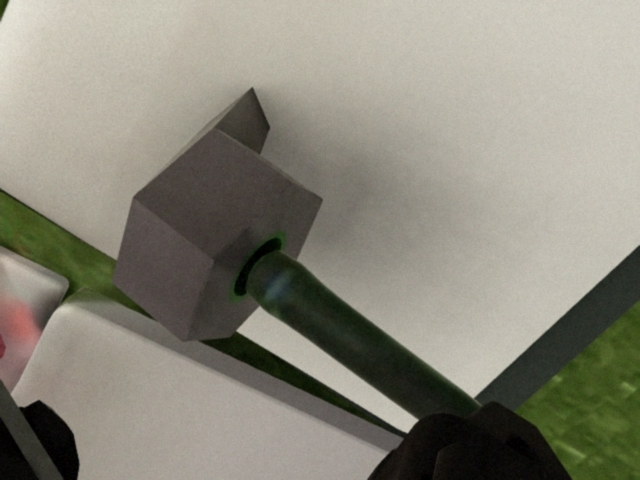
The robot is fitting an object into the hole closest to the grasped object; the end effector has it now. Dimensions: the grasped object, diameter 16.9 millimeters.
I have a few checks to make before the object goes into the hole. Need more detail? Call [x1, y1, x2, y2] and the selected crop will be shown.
[200, 210, 430, 440]
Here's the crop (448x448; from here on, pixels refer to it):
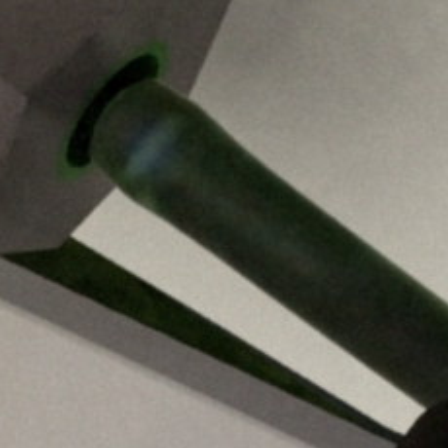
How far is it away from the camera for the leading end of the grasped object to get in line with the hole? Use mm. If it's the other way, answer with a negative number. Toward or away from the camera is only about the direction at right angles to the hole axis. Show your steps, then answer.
Leading end at (112,112), hole at (113,111)
Gap along the axis ≈ 2.8 mm
Pushed straight in, it lands at (98,101)
Its miss has a component of 17.4 px nearer to the camera
Scale that way ≈ 2.21 px/mm
Offset = 17.4 / 2.21 = 7.9 mm
=> 7.9
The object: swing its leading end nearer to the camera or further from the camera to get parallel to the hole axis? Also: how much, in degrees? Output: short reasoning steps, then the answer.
If it were straight, the object would be seen about 71° from end-on
It's seen about 71° from end-on
Its tail end leans 71 - 71 = 0°
=> 0°
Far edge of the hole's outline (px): (131,124)
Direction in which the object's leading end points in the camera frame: [-0.78, -0.56, 0.27]
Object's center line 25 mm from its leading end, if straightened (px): (243,212)
